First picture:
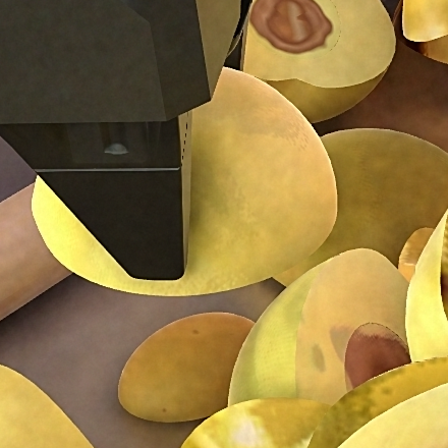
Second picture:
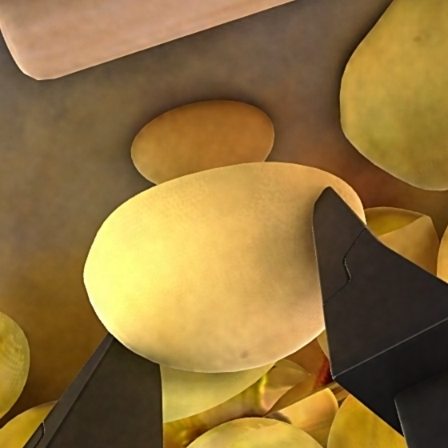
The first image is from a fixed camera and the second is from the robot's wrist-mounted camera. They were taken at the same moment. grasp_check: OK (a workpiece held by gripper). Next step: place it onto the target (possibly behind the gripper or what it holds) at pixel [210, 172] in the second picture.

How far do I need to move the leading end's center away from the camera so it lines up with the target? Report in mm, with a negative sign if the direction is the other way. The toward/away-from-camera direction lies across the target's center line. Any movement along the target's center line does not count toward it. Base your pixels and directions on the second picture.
2
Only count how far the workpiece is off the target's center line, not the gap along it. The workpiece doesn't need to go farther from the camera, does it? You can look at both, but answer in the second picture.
Yes, it does.
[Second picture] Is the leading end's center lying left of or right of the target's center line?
left
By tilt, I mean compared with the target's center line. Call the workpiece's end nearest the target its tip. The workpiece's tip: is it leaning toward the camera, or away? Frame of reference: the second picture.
toward
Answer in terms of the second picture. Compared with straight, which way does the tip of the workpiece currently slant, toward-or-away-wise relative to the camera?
Toward the camera
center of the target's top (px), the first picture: (199, 331)
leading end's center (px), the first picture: (187, 207)
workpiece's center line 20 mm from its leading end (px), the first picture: (195, 128)
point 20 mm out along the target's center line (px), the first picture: (201, 255)
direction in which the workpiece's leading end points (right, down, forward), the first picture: [-0.11, 0.78, 0.61]
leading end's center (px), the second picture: (225, 252)
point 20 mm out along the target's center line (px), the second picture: (225, 221)
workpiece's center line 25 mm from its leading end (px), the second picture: (249, 336)
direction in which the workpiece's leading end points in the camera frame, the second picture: [-0.22, -0.78, 0.58]
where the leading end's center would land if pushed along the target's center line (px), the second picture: (201, 168)
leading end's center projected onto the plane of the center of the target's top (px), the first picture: (185, 332)
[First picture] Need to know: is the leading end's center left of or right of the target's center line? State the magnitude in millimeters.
left, 3 mm
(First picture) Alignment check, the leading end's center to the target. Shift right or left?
right
